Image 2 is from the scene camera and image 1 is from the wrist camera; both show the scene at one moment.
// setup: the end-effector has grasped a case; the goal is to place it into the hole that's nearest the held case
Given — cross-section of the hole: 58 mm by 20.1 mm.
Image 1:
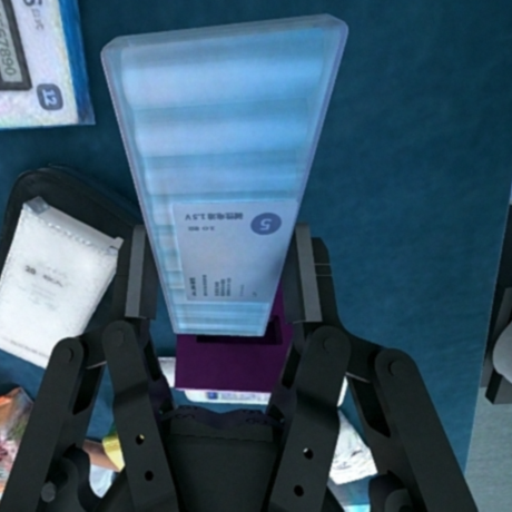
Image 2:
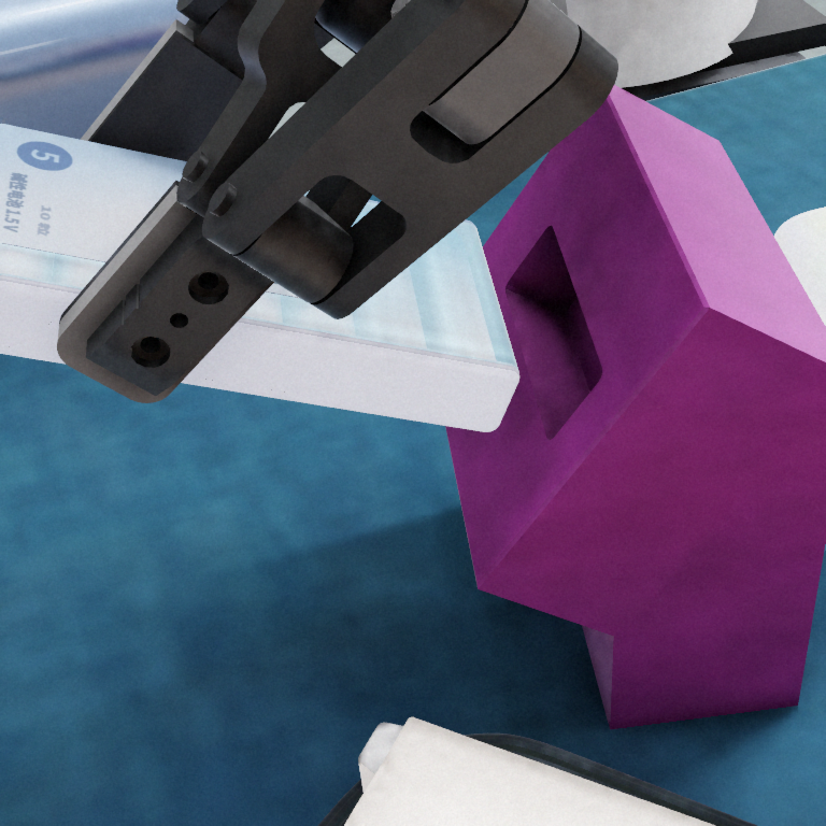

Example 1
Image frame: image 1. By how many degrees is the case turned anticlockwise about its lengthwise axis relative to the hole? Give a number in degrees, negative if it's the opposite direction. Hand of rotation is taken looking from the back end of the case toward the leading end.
-1
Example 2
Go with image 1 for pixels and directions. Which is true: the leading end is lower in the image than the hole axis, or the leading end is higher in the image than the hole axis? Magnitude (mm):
lower, 1.5 mm
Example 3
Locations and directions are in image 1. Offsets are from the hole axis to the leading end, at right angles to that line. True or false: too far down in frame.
True
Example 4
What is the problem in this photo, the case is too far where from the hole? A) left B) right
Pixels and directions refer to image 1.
A
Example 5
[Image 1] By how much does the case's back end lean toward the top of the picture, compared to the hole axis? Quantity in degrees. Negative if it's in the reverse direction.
13
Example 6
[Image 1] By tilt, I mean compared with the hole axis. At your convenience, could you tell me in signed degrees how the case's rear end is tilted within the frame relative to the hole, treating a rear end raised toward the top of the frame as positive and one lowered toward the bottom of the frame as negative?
+13°
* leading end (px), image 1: [218, 323]
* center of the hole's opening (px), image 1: [237, 328]
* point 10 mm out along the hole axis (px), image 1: [238, 325]
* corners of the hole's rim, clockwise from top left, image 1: [195, 313], [279, 314], [283, 345], [195, 342]
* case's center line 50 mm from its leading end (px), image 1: [217, 276]
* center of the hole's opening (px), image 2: [549, 326]
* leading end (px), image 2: [487, 323]
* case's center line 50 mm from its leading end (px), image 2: [248, 276]
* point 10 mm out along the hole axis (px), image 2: [511, 310]
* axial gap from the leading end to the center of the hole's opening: 20.1 mm
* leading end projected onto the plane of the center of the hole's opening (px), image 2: [567, 357]
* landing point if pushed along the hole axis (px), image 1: [217, 331]
